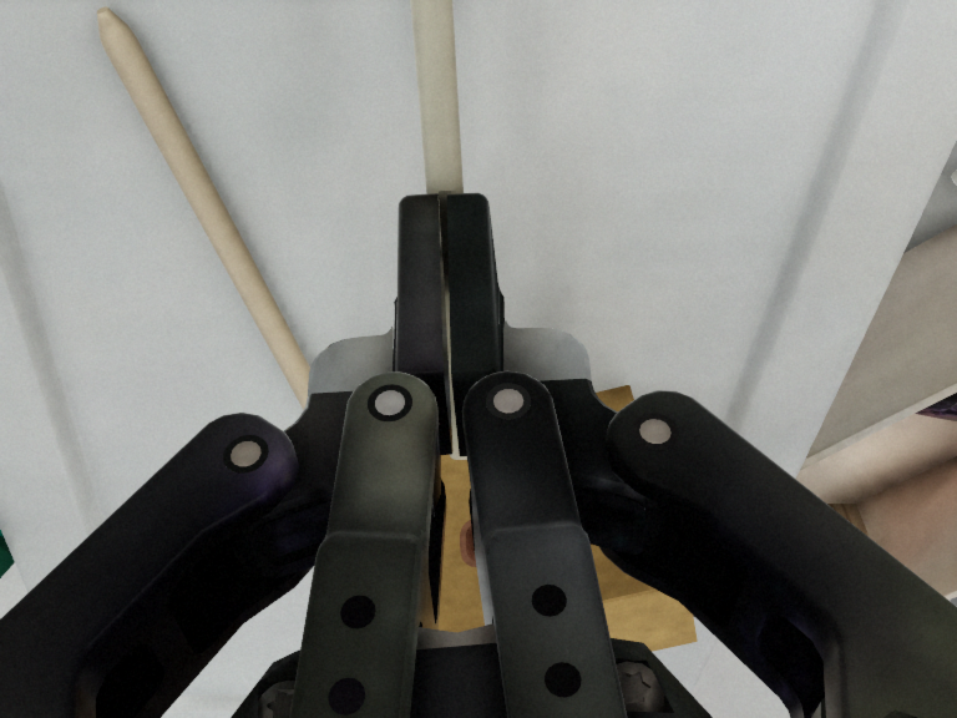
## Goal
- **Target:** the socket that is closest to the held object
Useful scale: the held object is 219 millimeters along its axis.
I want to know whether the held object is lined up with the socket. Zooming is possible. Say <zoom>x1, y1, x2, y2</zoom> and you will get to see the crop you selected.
<zoom>370, 390, 580, 600</zoom>
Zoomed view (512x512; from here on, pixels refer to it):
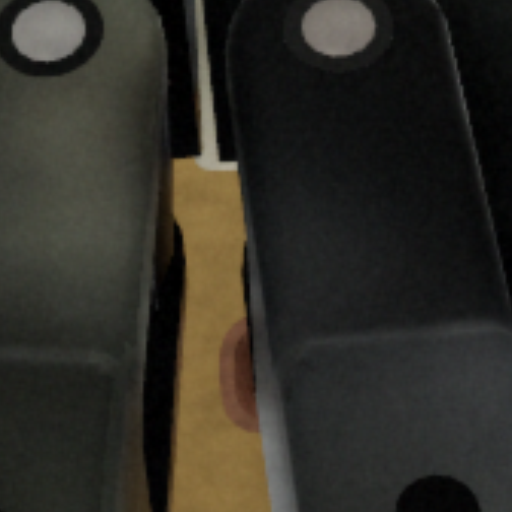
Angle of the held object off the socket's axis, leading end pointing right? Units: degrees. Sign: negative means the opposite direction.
-11.0
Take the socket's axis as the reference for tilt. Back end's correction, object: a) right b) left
b
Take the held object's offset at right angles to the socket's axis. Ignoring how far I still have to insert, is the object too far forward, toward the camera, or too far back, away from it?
It's too far back.
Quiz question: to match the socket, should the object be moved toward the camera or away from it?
Toward it
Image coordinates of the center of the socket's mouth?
(291,365)
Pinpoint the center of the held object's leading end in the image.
(228,144)
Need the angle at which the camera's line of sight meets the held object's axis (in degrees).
39.3 degrees
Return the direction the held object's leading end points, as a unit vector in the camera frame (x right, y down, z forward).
[0.03, 0.70, 0.72]
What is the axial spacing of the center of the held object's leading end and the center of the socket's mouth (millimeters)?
22.3 mm
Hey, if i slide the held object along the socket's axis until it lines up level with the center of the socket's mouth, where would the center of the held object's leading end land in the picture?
(286,293)
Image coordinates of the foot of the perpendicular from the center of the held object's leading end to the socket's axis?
(231,217)
